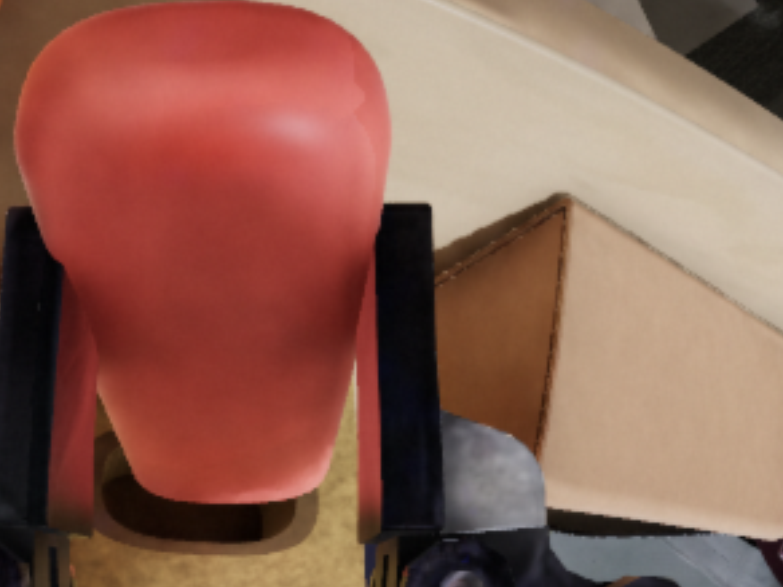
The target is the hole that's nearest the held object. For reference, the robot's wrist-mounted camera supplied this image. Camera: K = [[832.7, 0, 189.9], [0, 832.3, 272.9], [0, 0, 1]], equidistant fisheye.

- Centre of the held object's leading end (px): (230,451)
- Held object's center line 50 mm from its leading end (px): (221,344)
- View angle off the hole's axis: 19.7°
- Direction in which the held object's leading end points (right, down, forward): [0.07, 0.52, 0.85]
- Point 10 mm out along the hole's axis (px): (211,476)
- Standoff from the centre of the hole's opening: 0.0066 m
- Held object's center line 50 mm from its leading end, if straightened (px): (306,348)
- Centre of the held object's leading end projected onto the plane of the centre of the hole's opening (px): (223,461)
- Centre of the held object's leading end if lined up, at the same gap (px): (208,480)
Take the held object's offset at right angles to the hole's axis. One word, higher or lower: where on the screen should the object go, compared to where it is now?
lower
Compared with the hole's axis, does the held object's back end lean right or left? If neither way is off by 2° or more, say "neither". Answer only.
Left
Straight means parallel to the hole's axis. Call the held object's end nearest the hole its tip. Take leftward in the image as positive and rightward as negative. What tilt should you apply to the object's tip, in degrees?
15.0°
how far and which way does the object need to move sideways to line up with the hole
4.7 mm left
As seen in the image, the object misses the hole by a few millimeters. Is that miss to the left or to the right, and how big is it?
To the right, 4.7 mm
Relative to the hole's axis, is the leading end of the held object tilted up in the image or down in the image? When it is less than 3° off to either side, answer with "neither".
neither
